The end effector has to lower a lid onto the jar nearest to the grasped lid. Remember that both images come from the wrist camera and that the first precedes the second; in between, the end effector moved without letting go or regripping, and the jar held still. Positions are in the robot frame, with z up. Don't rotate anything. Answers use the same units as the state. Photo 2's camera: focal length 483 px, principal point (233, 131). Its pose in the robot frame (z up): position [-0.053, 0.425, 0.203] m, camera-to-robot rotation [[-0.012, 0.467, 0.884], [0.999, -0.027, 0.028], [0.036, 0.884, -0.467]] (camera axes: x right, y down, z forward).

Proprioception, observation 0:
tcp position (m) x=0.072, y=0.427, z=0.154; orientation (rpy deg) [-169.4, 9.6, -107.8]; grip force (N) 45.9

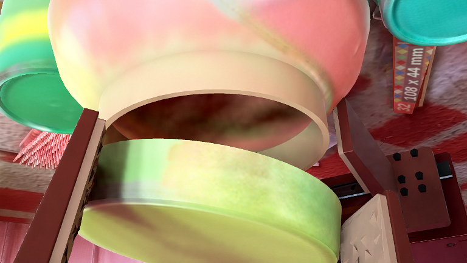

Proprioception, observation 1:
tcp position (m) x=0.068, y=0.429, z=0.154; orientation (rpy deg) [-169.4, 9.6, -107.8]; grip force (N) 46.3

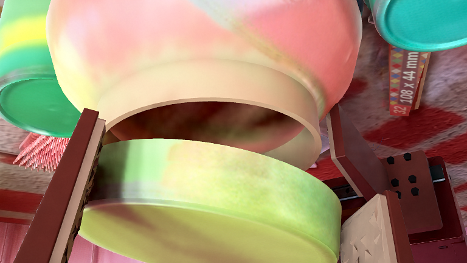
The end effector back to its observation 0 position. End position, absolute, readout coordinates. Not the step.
x=0.072, y=0.427, z=0.154

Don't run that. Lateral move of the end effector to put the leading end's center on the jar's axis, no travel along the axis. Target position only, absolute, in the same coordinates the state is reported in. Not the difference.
x=0.072, y=0.429, z=0.154
